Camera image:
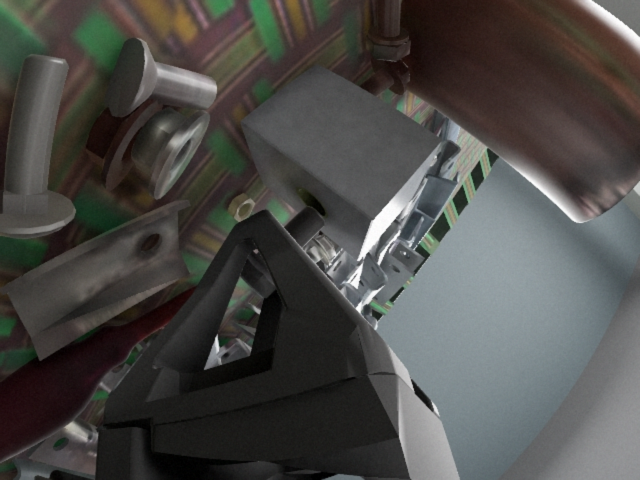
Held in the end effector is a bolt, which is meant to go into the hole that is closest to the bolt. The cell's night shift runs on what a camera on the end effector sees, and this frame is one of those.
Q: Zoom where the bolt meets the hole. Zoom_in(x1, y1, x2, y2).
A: zoom_in(230, 170, 370, 310)
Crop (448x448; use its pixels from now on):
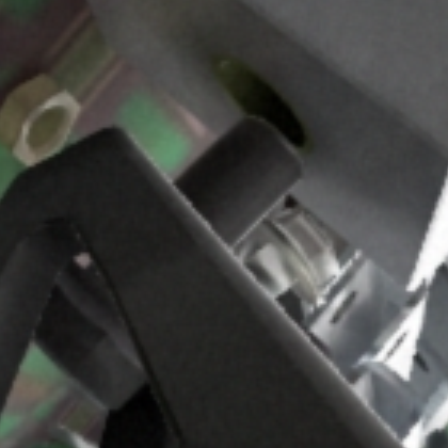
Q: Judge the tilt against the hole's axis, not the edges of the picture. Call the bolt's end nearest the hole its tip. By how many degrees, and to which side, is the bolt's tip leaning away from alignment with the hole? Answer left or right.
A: 2 degrees, right
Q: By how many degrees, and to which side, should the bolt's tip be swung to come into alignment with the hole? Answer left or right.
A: 2 degrees, left
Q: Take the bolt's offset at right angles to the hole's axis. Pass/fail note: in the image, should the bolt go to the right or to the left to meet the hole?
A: To the left
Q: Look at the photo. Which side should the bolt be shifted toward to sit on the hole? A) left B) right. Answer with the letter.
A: A
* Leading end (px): (278, 141)
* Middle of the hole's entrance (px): (261, 104)
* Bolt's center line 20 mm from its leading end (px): (155, 261)
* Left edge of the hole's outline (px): (219, 63)
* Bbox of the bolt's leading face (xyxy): [247, 109, 309, 173]
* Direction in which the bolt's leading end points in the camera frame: [0.70, -0.69, 0.18]
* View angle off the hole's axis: 72°
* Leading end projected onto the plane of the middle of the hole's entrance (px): (289, 130)
